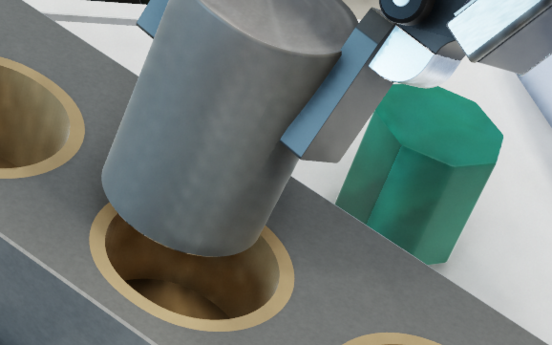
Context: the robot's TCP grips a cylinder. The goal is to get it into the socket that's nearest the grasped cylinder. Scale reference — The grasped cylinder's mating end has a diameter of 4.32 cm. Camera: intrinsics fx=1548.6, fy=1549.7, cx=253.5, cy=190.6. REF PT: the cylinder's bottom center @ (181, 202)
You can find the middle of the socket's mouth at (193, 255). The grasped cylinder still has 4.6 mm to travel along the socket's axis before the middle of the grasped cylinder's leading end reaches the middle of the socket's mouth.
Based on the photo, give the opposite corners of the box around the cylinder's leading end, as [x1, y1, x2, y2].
[100, 148, 260, 259]

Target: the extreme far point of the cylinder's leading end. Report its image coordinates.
(196, 159)

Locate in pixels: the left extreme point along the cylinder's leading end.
(102, 168)

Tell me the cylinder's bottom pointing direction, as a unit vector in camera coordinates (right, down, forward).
[-0.37, 0.76, 0.53]

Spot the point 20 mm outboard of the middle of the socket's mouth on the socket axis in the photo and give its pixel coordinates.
(214, 195)

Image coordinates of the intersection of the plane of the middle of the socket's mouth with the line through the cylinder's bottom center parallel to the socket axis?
(176, 215)

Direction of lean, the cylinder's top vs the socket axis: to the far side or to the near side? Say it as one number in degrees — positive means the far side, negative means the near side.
+5

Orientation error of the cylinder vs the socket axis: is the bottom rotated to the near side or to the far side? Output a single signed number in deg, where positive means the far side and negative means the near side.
-5

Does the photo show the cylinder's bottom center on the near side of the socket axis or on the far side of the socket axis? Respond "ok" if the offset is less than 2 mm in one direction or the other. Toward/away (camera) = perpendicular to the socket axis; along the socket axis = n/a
Far side

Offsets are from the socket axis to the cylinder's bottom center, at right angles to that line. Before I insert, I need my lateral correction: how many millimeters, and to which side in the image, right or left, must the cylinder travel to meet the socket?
7.2 mm, right

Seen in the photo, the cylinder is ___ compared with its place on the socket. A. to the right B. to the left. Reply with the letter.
B

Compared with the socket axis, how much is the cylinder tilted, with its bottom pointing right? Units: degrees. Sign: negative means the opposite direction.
-5
